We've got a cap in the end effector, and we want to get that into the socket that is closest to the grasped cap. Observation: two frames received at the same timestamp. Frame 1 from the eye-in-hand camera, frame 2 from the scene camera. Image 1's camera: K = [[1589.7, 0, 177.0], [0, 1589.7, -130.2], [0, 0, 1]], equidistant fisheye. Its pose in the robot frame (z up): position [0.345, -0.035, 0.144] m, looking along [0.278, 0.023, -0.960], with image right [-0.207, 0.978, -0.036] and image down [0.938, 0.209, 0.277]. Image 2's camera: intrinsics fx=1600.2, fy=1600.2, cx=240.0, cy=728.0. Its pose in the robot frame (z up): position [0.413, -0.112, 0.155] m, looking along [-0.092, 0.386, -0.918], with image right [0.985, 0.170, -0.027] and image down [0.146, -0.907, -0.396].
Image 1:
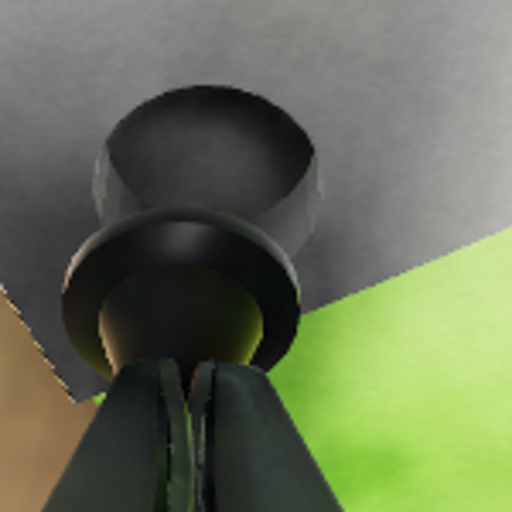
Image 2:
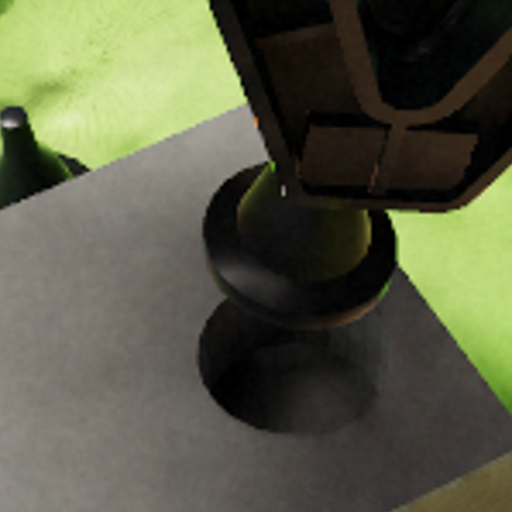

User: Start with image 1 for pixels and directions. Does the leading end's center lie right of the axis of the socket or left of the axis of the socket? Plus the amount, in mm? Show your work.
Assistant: Leading end at [181, 289], socket at [208, 190]
Gap along the axis ≈ 14.5 mm
Pushed straight in, it lands at [188, 190]
Its miss has a component of 20.0 px left
Scale that way ≈ 13.24 px/mm
Offset = 20.0 / 13.24 = 1.5 mm
Final answer: Left, 1.5 mm
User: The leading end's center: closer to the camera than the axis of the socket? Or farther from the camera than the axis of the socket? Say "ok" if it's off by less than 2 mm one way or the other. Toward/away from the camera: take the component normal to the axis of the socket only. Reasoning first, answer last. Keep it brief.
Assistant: Image 1: leading end at [181, 289], socket at [208, 190]
Image 2: leading end at [295, 259], socket at [293, 352]
Let g be the gap along the axis, d the offset away from image 1's camera, and s the offset to the right in image 1
s ≈ -1.5 mm
In image 1 it looks 6.8 mm out along the axis: 0.46 g + 0.89 d + 0.01 s = 6.8
In image 2 it looks 7.4 mm out along the axis: 0.6 g + 0.01 d + 0.8 s = 7.4
Solving: g = 14.3 mm, d = 0.3 mm
Final answer: ok
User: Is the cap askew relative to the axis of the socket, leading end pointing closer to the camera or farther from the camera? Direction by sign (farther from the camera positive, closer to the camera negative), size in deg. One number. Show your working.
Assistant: Leading end at [181, 289]
10 mm back along its center line: [178, 391]
If it were straight, that would be at [176, 371]
The difference has a component of 21.0 px farther from the camera
At about 13.06 px/mm, that's 21.0 / 13.06 = 1.6 mm
Its back end leans asin(1.6 / 10) = 9° that way, so its leading end points closer to the camera
Final answer: -9
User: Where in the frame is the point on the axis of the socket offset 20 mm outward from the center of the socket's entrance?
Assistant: [202, 332]
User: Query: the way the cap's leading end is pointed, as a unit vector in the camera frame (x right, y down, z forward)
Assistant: [0.03, -0.43, 0.90]
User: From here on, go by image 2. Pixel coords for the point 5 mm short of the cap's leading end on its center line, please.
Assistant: [306, 216]
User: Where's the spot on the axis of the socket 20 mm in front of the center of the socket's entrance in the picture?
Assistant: [294, 197]
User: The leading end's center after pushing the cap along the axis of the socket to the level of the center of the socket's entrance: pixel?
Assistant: [295, 366]
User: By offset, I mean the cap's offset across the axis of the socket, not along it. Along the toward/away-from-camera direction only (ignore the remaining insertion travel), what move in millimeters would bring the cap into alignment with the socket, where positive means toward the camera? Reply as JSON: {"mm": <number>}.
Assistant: {"mm": -1.5}
